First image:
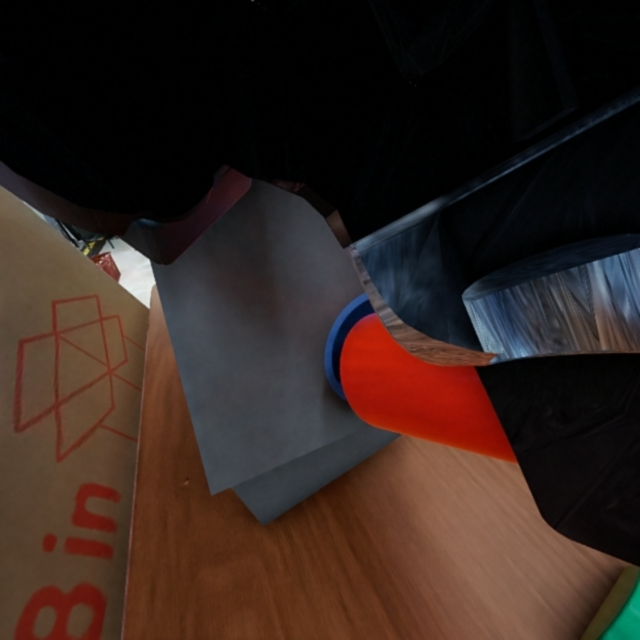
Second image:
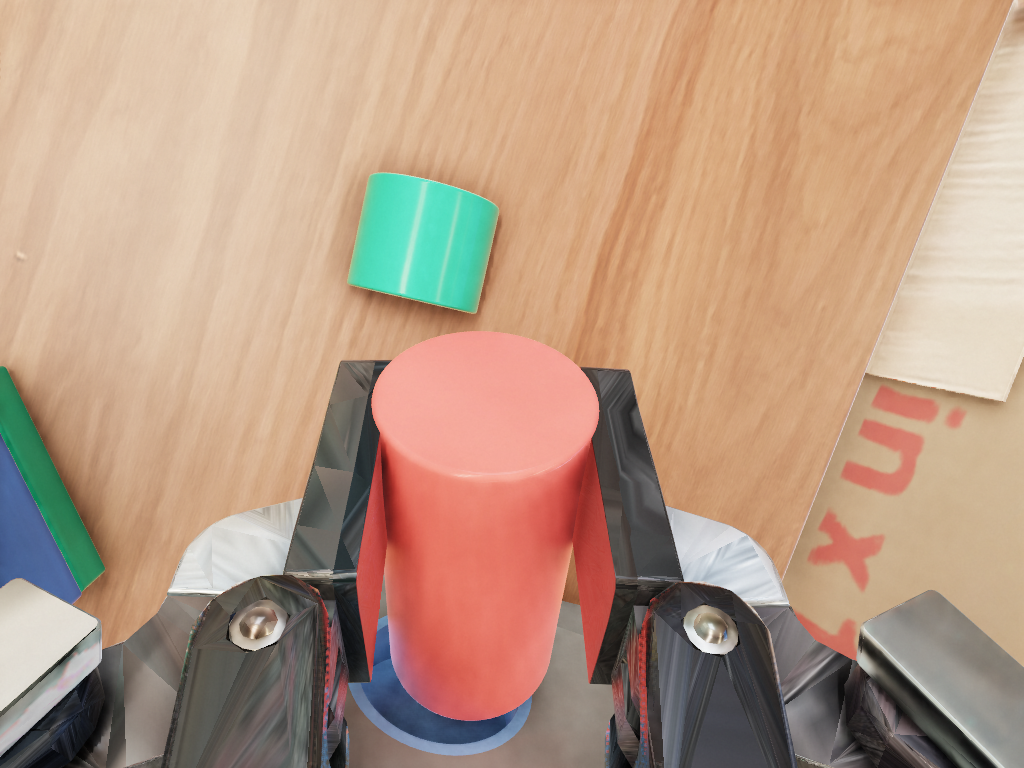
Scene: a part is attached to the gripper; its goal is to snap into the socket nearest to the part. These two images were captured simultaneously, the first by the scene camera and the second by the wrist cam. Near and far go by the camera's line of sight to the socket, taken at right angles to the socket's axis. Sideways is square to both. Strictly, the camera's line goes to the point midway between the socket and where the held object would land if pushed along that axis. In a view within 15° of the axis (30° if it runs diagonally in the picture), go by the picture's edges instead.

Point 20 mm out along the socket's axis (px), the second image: (467, 587)
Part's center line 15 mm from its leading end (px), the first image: (433, 368)
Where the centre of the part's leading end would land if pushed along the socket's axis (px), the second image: (462, 671)
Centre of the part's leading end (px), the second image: (471, 641)
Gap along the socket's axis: 7.2 mm
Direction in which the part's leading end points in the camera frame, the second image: [-0.07, 0.77, 0.63]
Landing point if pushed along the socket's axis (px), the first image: (368, 359)
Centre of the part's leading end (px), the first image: (385, 368)
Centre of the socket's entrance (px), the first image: (378, 348)
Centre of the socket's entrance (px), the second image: (441, 673)
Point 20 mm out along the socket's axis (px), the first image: (434, 376)
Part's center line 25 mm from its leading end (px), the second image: (476, 560)
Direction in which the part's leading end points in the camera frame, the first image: [-0.50, 0.15, 0.85]

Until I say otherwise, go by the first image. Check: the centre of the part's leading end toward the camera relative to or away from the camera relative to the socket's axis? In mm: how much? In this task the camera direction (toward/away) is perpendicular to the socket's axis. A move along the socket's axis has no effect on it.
Toward, 1.4 mm

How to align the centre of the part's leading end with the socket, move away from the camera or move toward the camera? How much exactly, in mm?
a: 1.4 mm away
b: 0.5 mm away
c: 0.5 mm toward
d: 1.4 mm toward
a

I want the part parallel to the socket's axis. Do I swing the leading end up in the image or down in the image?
Up

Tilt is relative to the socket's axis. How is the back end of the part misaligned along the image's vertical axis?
Tilted up
